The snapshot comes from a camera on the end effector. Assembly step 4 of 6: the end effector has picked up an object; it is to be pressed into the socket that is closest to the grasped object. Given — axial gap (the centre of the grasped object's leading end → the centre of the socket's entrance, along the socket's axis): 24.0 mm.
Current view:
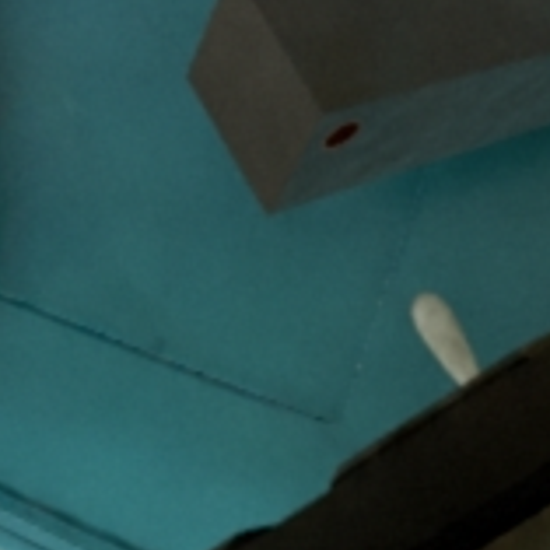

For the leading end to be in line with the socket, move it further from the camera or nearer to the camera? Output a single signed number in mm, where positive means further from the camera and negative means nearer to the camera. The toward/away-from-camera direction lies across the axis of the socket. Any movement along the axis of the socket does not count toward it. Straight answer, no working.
-1.6
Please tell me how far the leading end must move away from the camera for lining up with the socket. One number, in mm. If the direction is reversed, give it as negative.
-1.6
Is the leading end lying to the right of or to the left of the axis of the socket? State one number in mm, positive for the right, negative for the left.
-2.6
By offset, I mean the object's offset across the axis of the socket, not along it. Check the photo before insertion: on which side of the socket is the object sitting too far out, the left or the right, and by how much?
The left, 2.6 mm
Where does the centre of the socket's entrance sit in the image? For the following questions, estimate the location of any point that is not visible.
(341, 135)
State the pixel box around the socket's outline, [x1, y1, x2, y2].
[323, 122, 359, 148]
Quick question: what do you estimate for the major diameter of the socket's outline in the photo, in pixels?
42
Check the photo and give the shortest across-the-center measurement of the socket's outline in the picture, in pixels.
16
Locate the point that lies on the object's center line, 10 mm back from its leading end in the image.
(458, 360)
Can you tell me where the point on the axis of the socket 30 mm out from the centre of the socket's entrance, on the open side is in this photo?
(459, 320)
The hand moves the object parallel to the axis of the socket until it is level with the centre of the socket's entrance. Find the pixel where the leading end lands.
(327, 149)
